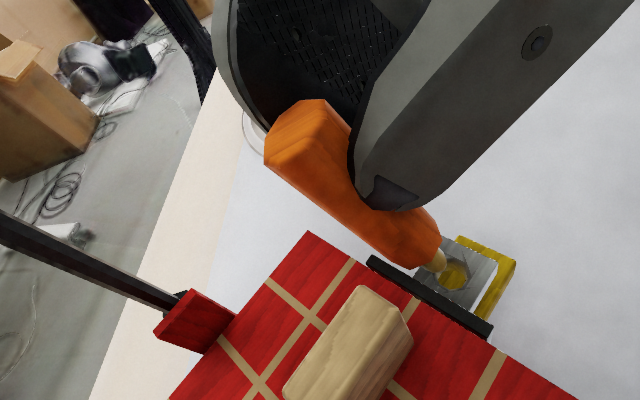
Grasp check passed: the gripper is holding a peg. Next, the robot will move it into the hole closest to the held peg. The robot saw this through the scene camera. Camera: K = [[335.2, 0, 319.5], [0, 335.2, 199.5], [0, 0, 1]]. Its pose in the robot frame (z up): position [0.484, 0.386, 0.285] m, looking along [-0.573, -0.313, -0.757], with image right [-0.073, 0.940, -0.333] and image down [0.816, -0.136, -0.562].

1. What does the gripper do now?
Swing the peg's top 19 degrees right, pivoting on its leading end. Move the peg 2.5 mm right and 1.7 mm toward the camera. Then guide it straight in.
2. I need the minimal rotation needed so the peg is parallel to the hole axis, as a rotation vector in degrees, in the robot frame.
[-19, 0, 0]
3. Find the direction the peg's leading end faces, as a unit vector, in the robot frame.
[0.00, 0.32, -0.95]
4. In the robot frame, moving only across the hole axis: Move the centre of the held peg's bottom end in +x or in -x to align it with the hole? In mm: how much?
+x, 1.8 mm
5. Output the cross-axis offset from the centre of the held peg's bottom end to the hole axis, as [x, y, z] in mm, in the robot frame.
[1.8, 2.4, 0.0]
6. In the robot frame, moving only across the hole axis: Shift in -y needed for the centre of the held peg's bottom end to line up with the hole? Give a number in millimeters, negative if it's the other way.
-2.4
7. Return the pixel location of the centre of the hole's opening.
(451, 274)
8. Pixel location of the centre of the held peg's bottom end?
(440, 266)
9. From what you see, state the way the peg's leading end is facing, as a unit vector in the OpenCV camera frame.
[0.62, 0.49, 0.62]
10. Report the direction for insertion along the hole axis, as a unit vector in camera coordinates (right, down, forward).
[0.33, 0.56, 0.76]
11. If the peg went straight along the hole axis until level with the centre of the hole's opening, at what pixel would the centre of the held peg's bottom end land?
(440, 268)
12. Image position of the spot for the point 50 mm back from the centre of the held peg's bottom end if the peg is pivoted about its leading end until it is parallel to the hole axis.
(420, 130)
